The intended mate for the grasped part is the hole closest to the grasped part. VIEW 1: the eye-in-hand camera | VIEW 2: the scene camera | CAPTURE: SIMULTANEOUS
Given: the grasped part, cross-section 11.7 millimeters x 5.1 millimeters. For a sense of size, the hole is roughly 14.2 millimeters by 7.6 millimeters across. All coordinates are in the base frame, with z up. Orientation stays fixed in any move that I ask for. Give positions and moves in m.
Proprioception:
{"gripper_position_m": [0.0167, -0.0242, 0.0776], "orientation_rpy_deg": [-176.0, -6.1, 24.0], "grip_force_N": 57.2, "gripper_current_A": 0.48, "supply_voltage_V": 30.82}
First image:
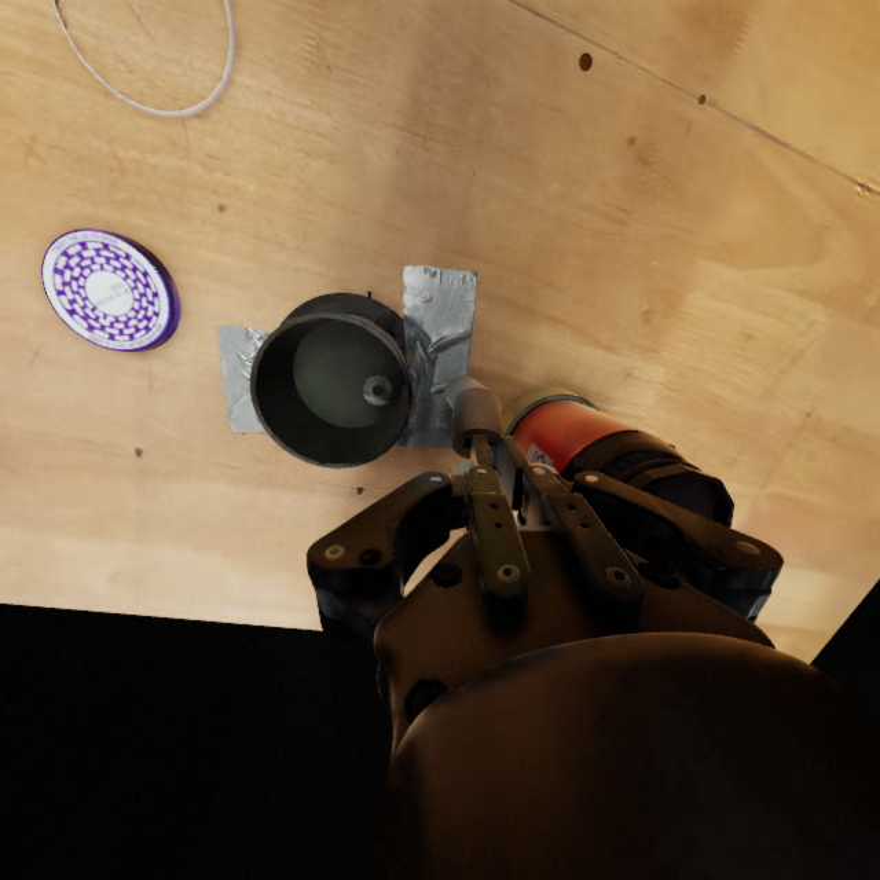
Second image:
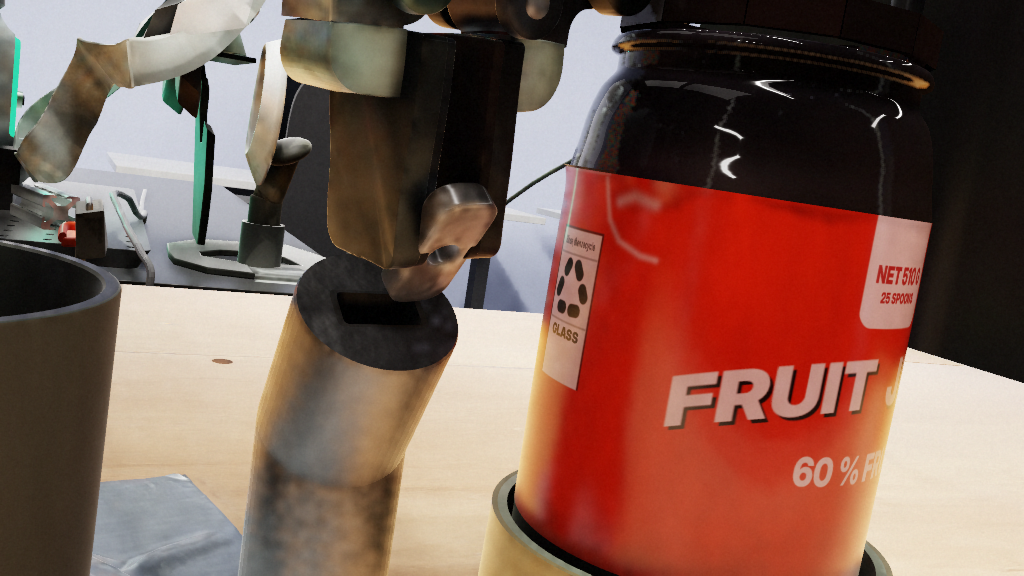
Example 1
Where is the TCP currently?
[0.0167, -0.0242, 0.0776]
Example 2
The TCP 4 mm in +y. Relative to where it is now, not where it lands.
[0.0000, 0.0040, 0.0000]
